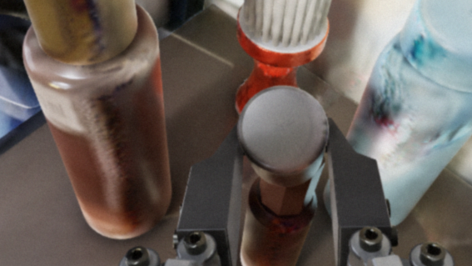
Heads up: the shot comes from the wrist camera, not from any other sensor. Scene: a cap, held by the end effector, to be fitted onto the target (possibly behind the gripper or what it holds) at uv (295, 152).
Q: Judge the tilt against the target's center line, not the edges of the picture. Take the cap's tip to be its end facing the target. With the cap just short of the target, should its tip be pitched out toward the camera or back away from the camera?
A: Out toward the camera

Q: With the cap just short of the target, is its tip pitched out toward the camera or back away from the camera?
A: Back away from the camera

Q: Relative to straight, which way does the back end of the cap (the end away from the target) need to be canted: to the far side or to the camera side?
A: Far side

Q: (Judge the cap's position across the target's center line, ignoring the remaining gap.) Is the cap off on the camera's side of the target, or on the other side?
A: the camera's side

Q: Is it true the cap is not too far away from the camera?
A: Yes

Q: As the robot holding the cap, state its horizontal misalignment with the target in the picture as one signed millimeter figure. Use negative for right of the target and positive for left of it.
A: +4.3 mm

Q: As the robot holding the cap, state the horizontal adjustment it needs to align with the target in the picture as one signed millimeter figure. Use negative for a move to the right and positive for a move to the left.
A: -4.3 mm

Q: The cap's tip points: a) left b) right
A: b

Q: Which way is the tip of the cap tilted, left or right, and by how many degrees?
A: Right, 4 degrees

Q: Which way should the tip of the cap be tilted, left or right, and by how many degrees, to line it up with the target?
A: Left, 4 degrees
